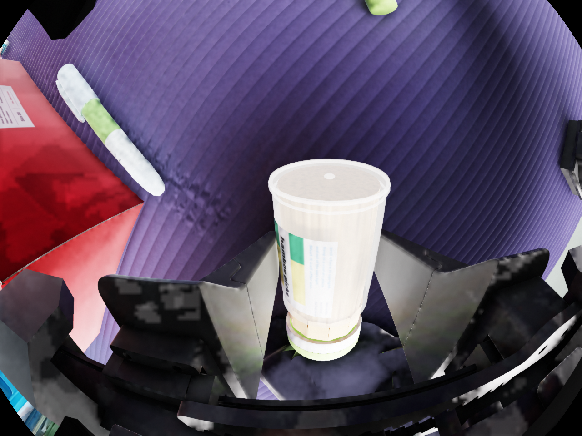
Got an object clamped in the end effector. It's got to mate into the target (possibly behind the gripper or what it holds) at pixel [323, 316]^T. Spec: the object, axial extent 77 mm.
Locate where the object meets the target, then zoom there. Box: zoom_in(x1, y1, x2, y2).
zoom_in(180, 80, 450, 350)
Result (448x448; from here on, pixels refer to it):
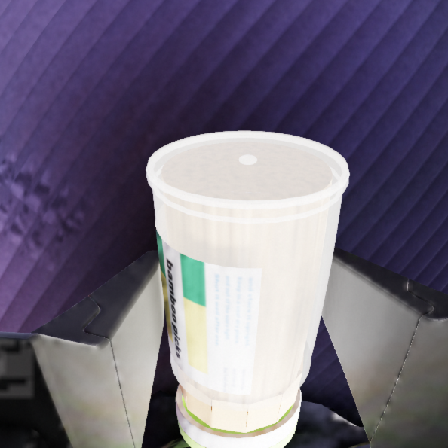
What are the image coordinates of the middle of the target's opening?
[238, 392]
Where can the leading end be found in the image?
[239, 382]
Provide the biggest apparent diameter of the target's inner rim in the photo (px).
113
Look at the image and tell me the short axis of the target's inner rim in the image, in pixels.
74
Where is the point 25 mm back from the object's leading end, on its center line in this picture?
[242, 330]
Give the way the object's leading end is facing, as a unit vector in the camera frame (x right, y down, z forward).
[0.06, 0.87, 0.50]
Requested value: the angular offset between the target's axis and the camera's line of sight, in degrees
47
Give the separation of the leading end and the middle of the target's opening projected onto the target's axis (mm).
9
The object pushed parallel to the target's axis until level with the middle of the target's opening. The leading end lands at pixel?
[238, 402]
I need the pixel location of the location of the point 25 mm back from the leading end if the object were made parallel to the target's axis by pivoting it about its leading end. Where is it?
[240, 320]
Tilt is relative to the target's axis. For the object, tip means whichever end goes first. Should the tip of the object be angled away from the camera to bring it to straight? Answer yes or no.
no
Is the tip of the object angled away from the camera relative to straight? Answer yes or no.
yes
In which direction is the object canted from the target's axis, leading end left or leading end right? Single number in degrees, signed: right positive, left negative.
-2
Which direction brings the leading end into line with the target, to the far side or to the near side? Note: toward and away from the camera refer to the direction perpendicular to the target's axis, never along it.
far side
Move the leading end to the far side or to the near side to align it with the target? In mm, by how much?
5 mm to the far side
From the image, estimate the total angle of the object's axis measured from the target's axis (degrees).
12
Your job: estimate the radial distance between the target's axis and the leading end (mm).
5
